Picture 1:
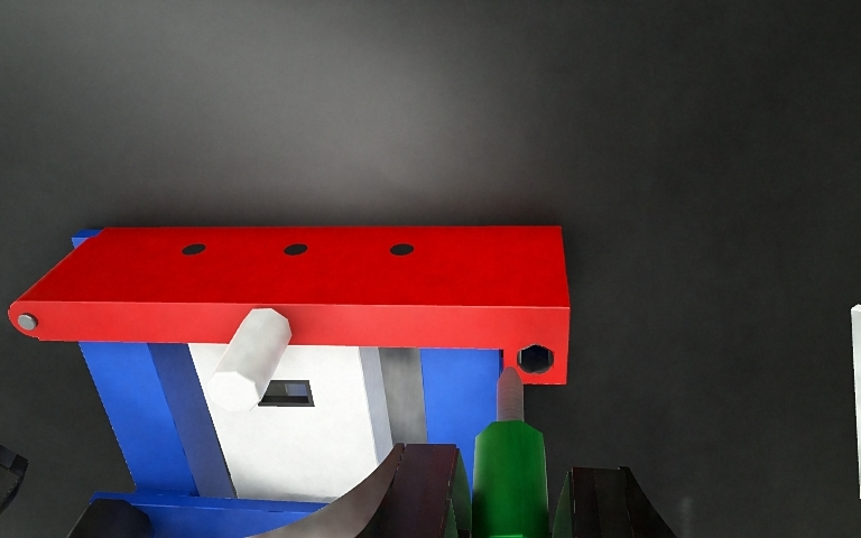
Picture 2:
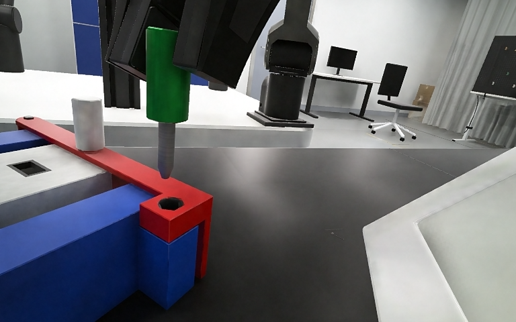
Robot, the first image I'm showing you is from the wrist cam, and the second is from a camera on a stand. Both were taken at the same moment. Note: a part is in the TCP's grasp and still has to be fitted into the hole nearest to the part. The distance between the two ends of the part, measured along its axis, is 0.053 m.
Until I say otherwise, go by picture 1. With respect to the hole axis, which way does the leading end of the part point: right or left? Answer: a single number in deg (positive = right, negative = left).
-1
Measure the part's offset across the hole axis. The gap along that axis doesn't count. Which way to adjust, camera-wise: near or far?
Far.
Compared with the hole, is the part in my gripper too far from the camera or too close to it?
It's too close to the camera.
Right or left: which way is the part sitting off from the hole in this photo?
left
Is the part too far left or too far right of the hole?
left
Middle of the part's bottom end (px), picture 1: (510, 370)
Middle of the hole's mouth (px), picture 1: (535, 359)
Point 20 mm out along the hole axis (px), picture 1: (537, 414)
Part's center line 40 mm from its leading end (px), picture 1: (510, 503)
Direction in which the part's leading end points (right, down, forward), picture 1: [0.10, -0.51, 0.85]
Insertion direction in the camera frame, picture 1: [0.11, -0.51, 0.85]
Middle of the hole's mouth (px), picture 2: (170, 203)
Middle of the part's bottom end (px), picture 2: (165, 177)
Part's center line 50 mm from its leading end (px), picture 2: (169, 40)
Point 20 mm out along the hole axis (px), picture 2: (172, 154)
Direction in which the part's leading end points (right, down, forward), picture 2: [-0.15, 0.92, 0.37]
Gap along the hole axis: 8 mm
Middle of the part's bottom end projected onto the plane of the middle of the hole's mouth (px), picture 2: (164, 195)
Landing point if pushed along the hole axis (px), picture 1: (510, 350)
